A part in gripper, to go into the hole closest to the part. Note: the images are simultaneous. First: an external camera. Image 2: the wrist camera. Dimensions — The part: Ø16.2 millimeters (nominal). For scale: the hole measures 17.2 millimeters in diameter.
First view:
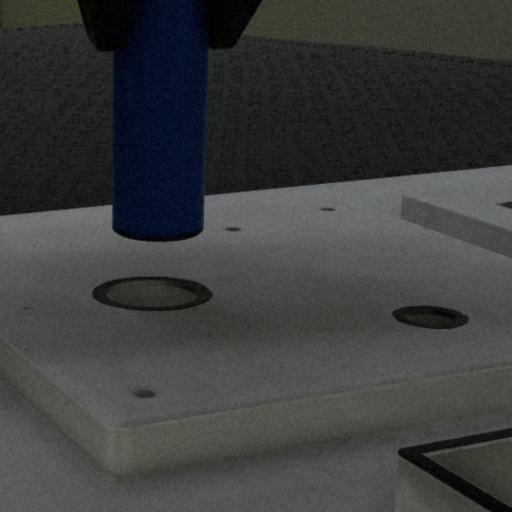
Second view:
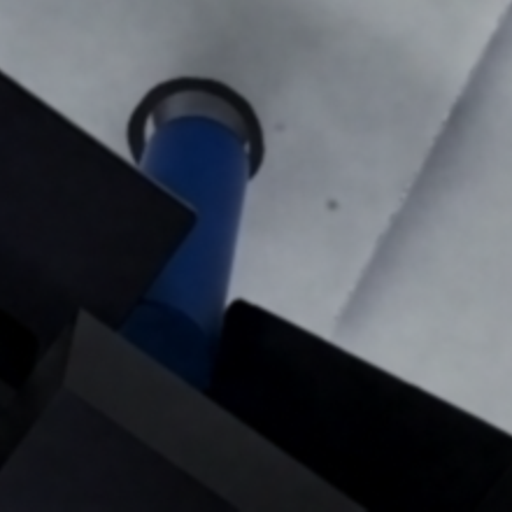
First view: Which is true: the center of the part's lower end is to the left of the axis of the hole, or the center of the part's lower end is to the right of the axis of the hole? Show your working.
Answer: Leading end at [157, 230], hole at [151, 293]
Gap along the axis ≈ 12.6 mm
Pushed straight in, it lands at [156, 298]
Its miss has a component of 4.9 px right
Scale that way ≈ 5.51 px/mm
Offset = 4.9 / 5.51 = 0.9 mm
Answer: Right

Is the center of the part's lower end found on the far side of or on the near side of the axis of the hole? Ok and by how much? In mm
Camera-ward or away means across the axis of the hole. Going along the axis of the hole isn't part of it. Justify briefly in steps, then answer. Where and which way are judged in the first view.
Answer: The first view: leading end at [157, 230], hole at [151, 293]
The second view: leading end at [196, 163], hole at [196, 139]
Let g be the gap along the axis, d the offset away from the first view's camera, and s the offset to the right in the first view
s ≈ 0.9 mm
In the first view it looks 11.2 mm out along the axis: 0.96 g + 0.29 d = 11.2
In the second view it looks 3.4 mm out along the axis: 0.48 g + 0.72 d - 0.51 s = 3.4
Solving: g = 12.6 mm, d = -3.0 mm
Answer: Near side, 3.0 mm

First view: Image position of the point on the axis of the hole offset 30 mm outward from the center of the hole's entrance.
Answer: [154, 130]

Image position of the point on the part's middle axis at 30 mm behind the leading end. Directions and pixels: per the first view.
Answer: [160, 61]

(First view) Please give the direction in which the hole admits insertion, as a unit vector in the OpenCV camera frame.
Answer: [0.01, 0.96, 0.29]

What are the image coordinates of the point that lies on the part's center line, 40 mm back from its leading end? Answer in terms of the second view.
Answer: [157, 316]

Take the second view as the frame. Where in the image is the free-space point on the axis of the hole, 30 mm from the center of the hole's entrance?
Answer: [167, 239]

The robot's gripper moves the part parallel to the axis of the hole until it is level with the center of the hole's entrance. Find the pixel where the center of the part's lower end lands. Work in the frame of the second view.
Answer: [207, 125]
